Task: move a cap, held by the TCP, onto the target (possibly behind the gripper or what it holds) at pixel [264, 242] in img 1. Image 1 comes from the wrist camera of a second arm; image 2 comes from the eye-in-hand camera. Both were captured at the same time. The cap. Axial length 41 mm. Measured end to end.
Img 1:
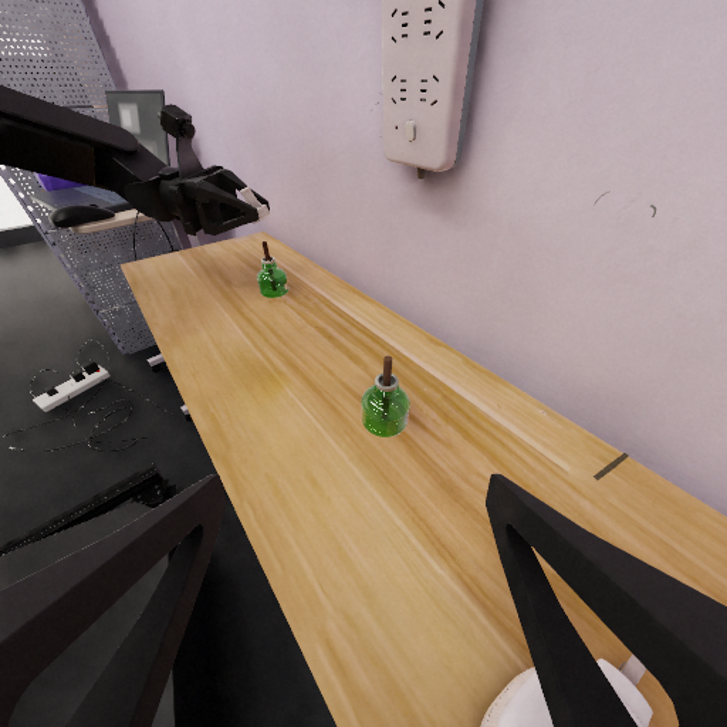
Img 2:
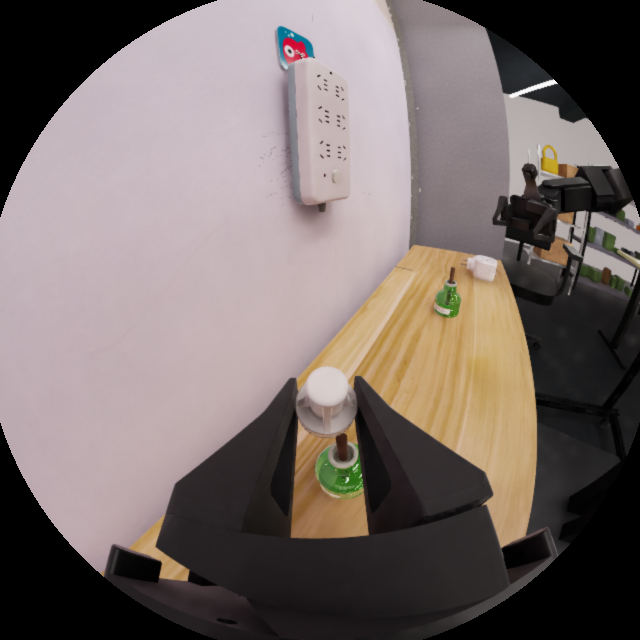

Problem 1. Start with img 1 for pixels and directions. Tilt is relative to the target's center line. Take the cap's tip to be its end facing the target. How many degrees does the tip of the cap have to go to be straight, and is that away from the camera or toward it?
9.3°, away from the camera
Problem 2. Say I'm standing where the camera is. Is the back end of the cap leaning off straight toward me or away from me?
Away
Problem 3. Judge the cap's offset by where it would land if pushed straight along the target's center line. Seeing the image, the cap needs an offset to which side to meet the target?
The left
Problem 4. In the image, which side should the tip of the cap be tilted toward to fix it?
Left
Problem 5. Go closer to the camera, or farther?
Closer.
